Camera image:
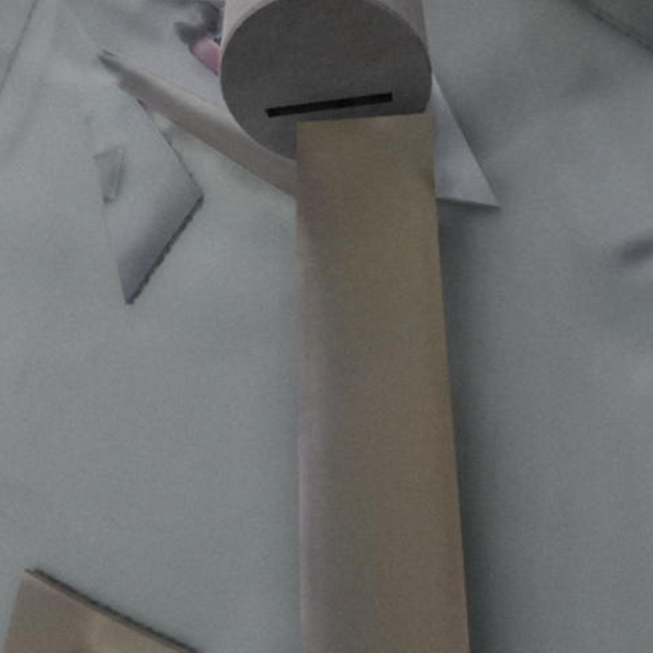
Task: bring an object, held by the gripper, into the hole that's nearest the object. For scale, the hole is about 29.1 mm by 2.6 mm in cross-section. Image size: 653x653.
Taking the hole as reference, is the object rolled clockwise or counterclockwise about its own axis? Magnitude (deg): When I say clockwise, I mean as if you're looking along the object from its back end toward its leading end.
clockwise, 0.4°
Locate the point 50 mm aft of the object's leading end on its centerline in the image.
[374, 371]
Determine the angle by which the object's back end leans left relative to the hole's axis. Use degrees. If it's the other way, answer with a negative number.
-0.1
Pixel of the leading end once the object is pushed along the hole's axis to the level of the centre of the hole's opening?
[361, 87]
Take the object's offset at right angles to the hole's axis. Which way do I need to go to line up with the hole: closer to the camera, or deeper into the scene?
Deeper into the scene.
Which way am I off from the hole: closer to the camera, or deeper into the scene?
Closer to the camera.
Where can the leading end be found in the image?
[362, 117]
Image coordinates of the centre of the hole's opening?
[328, 105]
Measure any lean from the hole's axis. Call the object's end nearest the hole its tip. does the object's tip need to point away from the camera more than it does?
yes
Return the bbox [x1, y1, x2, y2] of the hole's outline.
[264, 92, 393, 117]
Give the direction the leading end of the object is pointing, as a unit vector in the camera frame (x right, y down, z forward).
[-0.04, -0.98, 0.17]
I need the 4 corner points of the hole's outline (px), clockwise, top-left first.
[264, 109], [392, 92], [393, 101], [268, 117]
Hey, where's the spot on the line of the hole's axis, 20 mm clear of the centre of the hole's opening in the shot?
[329, 182]
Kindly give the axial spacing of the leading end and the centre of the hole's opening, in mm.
7.8 mm
